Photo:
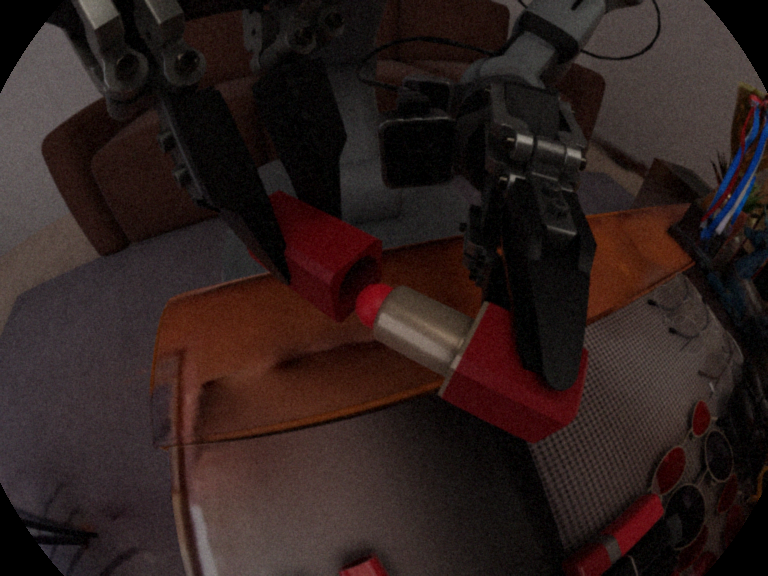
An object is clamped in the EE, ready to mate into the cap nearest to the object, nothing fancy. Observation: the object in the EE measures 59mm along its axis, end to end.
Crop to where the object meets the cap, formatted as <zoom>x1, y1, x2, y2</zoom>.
<zoom>250, 190, 530, 470</zoom>
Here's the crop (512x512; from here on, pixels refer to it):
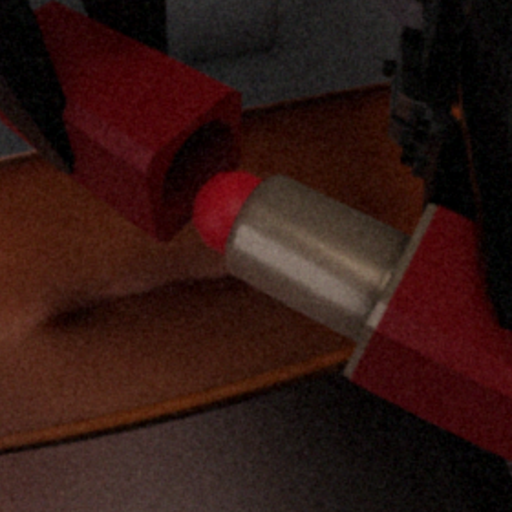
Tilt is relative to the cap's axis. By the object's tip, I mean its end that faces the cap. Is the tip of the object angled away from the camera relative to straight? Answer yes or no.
no
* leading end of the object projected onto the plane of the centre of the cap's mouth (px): [183, 183]
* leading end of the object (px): [202, 195]
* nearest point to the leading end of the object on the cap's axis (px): [218, 180]
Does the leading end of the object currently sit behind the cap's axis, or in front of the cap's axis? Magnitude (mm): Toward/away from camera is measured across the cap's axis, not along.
in front, 1.7 mm
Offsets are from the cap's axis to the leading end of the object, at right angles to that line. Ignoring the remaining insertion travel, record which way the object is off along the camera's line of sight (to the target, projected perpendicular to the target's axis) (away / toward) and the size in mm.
Toward, 1.7 mm
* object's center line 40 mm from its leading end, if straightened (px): [445, 348]
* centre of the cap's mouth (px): [199, 168]
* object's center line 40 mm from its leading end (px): [457, 326]
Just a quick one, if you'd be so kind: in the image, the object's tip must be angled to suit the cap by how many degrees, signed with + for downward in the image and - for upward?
-5°
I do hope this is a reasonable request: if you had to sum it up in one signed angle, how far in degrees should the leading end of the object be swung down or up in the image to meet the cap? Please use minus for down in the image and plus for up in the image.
+5°
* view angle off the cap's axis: 63°
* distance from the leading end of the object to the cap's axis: 3.6 mm
